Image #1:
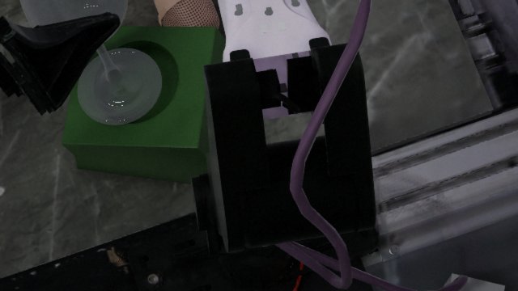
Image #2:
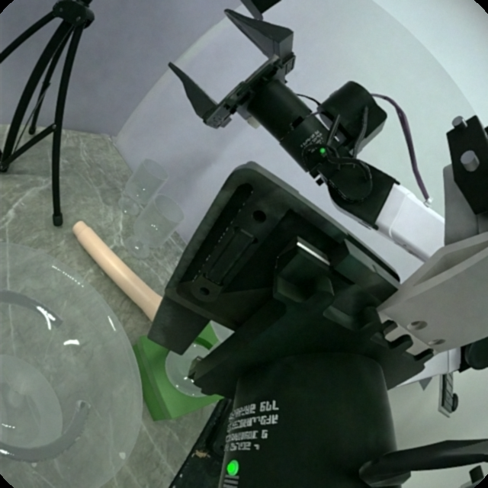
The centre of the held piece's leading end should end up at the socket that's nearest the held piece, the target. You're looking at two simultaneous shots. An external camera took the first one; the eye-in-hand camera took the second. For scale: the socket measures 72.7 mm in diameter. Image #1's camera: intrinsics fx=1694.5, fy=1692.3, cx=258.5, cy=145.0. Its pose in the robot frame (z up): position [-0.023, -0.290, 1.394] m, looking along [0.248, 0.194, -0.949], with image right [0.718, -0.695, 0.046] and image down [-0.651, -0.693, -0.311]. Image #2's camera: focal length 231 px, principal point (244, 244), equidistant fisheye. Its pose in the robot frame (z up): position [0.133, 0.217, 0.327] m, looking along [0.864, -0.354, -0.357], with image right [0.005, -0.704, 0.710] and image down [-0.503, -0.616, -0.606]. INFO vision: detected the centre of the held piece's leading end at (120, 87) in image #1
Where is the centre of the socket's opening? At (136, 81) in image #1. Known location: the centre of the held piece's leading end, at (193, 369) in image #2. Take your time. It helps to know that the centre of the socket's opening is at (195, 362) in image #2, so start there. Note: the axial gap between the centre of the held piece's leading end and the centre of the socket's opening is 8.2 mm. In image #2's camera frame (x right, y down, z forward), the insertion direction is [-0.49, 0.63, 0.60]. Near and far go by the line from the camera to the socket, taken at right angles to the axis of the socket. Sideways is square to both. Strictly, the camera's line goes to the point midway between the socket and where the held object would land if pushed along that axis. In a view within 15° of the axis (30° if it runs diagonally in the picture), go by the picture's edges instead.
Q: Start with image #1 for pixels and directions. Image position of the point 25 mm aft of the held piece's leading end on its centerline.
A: (112, 72)
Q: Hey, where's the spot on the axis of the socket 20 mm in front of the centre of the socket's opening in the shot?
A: (127, 72)
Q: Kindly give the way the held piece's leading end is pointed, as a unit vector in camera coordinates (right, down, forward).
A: [0.17, 0.45, 0.88]
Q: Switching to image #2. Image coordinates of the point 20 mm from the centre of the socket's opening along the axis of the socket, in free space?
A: (200, 358)
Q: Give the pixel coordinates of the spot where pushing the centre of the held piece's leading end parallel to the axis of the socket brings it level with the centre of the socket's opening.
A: (191, 371)
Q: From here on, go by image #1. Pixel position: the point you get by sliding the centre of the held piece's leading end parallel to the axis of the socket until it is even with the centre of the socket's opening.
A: (123, 91)
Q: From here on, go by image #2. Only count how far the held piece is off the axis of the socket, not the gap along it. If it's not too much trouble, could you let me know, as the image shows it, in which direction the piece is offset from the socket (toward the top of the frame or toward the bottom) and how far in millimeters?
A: Toward the bottom of the frame, 12.1 mm
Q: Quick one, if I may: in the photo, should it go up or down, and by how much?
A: Up, 12.1 mm
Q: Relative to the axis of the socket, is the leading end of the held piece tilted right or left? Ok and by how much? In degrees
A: left, 1.3 degrees
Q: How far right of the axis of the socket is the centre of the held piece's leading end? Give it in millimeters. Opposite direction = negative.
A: -3.6
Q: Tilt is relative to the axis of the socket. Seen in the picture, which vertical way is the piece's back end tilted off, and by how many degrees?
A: Up, 8.4°
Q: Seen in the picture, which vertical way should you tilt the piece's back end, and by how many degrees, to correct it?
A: Down, 8.4°
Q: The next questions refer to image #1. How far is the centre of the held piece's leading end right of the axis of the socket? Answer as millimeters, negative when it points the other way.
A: -12.6
